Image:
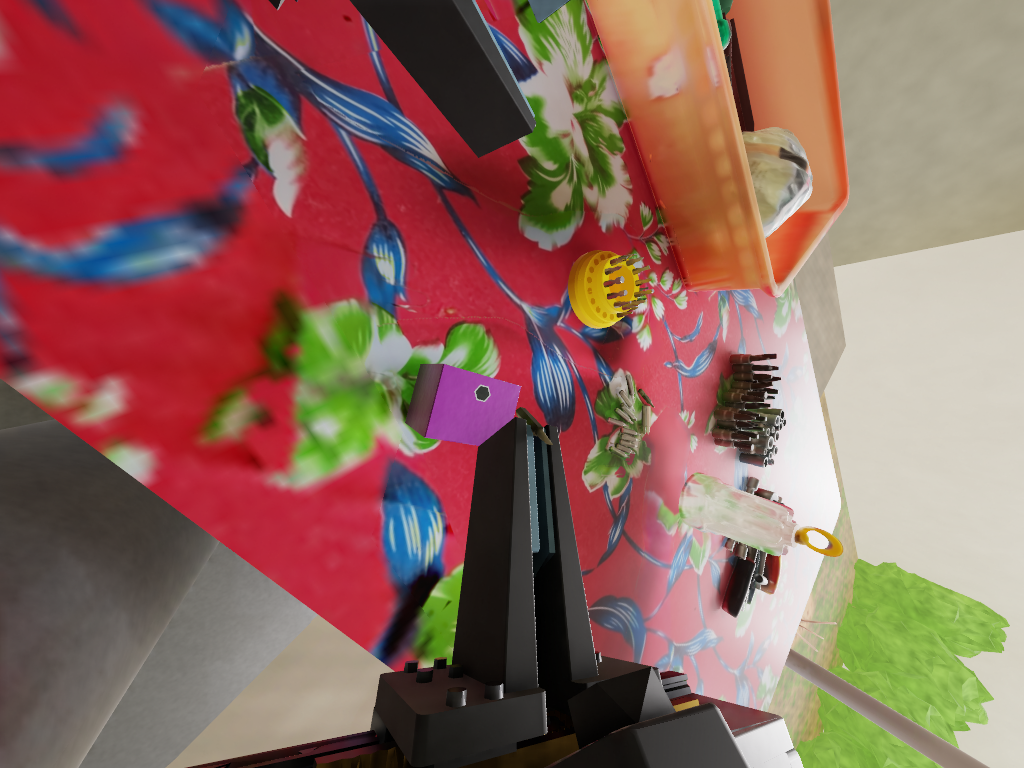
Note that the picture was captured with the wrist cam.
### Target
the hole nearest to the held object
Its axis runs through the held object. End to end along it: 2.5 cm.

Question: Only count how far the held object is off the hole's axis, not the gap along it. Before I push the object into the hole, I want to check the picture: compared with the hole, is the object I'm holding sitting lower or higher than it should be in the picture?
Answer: lower
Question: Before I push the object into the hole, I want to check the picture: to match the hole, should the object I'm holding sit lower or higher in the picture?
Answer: higher
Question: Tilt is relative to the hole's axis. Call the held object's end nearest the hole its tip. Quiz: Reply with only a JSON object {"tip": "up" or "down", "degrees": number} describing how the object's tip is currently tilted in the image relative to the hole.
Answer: {"tip": "up", "degrees": 18}
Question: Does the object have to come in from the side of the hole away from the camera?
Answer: Yes
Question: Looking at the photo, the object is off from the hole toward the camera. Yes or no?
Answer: No
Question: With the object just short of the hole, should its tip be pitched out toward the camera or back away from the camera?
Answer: Out toward the camera
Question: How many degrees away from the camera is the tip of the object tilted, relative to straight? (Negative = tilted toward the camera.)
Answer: 6°
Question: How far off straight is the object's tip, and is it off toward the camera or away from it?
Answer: 6°, away from the camera
